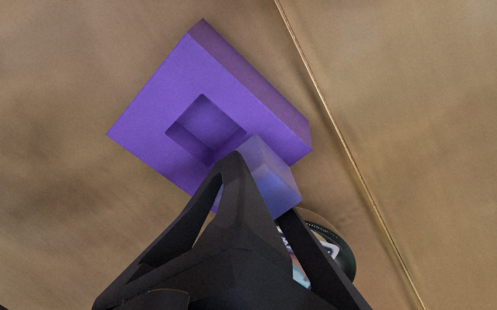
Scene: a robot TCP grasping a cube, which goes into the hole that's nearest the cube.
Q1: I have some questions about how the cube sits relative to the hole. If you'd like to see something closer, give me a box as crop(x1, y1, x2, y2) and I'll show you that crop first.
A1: crop(110, 0, 410, 300)
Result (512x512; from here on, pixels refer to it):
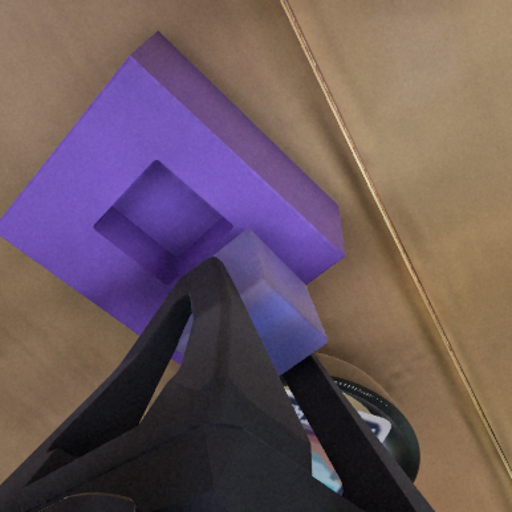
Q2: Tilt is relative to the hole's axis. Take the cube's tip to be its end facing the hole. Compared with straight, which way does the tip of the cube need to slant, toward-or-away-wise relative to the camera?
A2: Toward the camera
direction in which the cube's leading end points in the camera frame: [-0.11, -0.52, 0.85]
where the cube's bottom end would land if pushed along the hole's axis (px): [241, 276]
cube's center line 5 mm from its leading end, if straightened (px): [238, 296]
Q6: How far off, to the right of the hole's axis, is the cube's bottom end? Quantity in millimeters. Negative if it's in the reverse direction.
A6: 26.8
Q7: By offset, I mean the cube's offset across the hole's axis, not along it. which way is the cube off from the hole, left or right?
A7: right
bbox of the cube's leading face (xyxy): [171, 225, 306, 339]
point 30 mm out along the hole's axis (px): [137, 286]
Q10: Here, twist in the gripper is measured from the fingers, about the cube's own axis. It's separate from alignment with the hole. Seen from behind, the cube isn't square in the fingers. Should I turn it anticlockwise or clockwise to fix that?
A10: anticlockwise
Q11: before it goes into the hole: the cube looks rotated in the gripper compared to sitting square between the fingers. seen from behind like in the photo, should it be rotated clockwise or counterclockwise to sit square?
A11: counterclockwise
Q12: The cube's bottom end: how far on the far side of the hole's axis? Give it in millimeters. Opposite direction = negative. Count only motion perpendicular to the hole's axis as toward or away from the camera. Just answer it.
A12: 9.7
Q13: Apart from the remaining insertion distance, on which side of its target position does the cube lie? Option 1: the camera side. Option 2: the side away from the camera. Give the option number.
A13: 2
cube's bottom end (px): [240, 286]
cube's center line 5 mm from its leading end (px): [242, 295]
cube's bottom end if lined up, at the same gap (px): [158, 236]
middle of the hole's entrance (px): [162, 227]
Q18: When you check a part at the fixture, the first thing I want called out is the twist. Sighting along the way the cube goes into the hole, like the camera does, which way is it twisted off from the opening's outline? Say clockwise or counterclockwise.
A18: clockwise
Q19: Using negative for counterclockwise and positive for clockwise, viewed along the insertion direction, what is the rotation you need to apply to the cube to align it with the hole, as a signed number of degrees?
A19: -6.2°
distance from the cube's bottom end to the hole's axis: 28.5 mm
